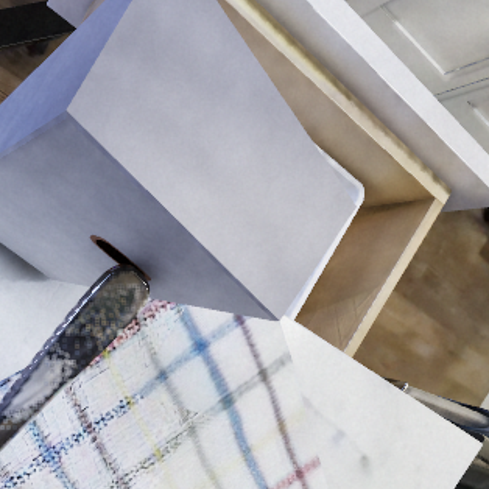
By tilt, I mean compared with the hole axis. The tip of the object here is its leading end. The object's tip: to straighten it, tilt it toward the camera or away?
Away, by 4°.
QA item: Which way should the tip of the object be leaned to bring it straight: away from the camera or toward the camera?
The tip should be leaned 4° away from the camera.
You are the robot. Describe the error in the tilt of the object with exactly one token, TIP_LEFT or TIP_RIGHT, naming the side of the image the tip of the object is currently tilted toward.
TIP_RIGHT
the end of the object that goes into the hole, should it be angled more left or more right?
left
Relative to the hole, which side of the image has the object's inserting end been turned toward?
Right
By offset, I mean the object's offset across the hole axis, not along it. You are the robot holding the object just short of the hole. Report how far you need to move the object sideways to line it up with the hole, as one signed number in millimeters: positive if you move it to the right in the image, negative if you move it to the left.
-7 mm
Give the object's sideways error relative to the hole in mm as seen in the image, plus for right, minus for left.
+7 mm
